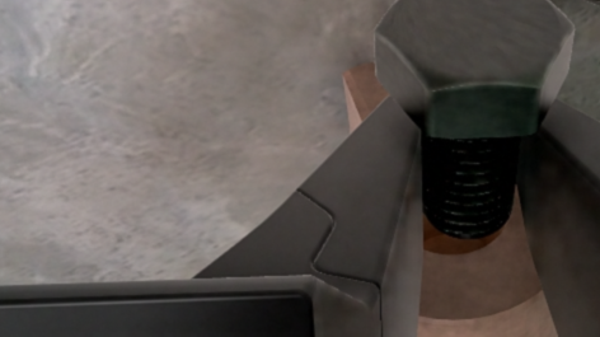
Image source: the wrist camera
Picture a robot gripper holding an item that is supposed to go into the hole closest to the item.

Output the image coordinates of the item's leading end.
(466, 204)

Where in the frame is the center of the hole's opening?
(450, 204)

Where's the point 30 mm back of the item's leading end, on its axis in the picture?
(475, 45)

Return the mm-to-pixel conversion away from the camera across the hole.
4.9

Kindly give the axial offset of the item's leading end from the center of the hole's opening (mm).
12.2 mm

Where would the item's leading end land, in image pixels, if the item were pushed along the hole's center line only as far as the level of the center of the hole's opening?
(468, 256)

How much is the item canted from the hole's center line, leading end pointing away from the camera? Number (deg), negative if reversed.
+1

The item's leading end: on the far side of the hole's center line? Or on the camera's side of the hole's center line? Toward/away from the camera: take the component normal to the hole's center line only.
camera's side

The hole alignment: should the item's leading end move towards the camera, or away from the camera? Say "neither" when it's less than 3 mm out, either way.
away

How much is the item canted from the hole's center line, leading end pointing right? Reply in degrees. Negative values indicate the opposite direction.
-3

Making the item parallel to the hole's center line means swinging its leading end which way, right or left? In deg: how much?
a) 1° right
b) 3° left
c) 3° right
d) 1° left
c
